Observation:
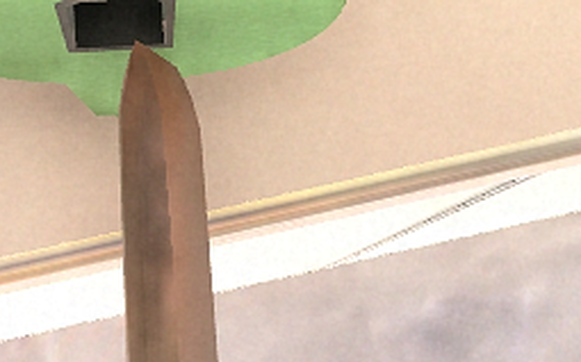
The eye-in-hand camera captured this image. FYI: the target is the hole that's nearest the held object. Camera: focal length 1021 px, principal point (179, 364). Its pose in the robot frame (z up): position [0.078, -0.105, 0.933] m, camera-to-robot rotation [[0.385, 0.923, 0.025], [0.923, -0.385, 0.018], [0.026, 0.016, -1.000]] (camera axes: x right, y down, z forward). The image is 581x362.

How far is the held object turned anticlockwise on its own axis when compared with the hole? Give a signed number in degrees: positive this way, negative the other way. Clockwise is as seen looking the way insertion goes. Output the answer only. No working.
25
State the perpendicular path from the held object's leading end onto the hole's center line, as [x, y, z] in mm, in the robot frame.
[-1.4, -3.9, 0.5]
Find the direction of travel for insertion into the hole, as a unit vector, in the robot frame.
[-0.94, 0.33, 0.00]
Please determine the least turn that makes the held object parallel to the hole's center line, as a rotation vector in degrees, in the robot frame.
[1, 2, 0]
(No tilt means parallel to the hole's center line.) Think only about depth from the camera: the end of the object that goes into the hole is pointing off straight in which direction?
Away from the camera
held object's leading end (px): (155, 52)
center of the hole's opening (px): (117, 25)
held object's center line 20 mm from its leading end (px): (164, 226)
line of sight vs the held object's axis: 72 deg
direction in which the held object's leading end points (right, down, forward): [-0.05, -1.00, 0.02]
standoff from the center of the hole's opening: 3.2 mm
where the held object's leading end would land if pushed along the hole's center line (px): (153, 24)
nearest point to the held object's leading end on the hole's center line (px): (119, 53)
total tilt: 2 deg
